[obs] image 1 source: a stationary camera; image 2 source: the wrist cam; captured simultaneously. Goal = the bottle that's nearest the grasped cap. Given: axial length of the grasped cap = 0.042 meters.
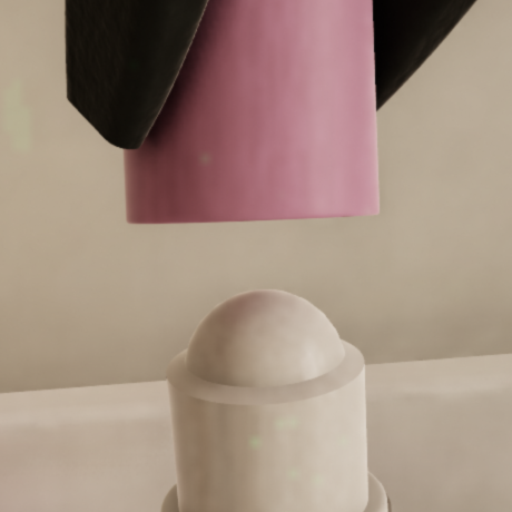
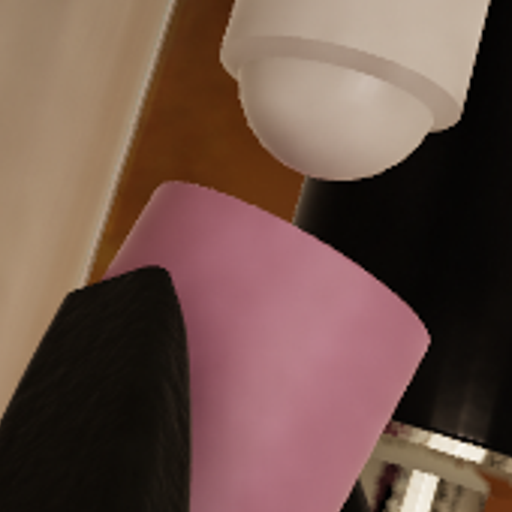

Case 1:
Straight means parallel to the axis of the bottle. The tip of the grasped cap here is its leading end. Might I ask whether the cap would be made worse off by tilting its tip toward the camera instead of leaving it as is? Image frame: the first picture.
Yes

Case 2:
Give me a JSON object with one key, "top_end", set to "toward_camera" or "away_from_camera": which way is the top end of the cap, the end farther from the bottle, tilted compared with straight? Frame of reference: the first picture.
{"top_end": "away_from_camera"}
